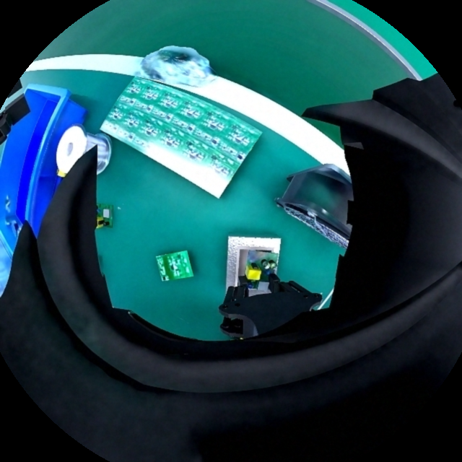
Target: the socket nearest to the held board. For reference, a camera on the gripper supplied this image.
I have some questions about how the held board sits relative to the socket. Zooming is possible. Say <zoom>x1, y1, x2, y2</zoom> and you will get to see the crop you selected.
<zoom>220, 210, 320, 310</zoom>
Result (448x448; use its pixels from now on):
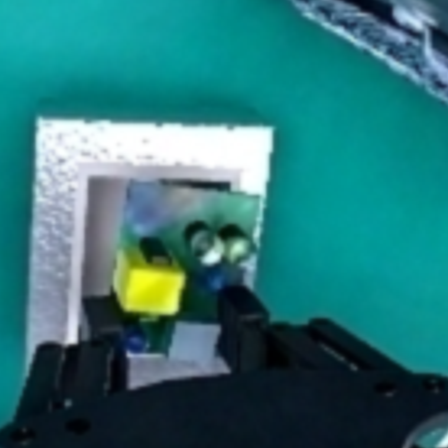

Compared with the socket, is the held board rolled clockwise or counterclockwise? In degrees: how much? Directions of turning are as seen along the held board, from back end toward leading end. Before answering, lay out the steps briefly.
Across its leading end, its midline runs from (113, 267) to (242, 278)
Matched to the socket, that would run from (112, 273) to (243, 272)
So it's rolled about 6° clockwise
=> clockwise, 6°

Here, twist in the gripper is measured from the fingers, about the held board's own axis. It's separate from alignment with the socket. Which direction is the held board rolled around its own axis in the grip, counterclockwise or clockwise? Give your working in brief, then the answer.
Across its leading end, its midline runs from (113, 267) to (242, 278)
Square in the fingers, that would run from (112, 278) to (244, 268)
So it's rolled about 10° clockwise
=> clockwise

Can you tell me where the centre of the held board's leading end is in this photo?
(179, 273)

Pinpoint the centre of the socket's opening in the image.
(152, 265)

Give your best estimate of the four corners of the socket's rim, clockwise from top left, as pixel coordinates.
(88, 175), (231, 181), (210, 345), (77, 342)

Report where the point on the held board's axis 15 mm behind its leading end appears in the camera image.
(193, 295)

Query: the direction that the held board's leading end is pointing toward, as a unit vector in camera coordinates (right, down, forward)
[-0.08, -0.16, 0.98]

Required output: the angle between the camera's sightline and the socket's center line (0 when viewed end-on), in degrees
25°

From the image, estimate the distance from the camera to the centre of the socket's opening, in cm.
23.0 cm

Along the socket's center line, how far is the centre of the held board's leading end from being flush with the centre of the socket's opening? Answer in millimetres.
14.3 mm

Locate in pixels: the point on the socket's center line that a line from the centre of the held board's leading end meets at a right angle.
(158, 286)

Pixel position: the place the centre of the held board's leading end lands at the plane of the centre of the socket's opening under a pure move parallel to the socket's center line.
(172, 252)

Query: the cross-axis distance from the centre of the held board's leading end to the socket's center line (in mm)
6.7 mm
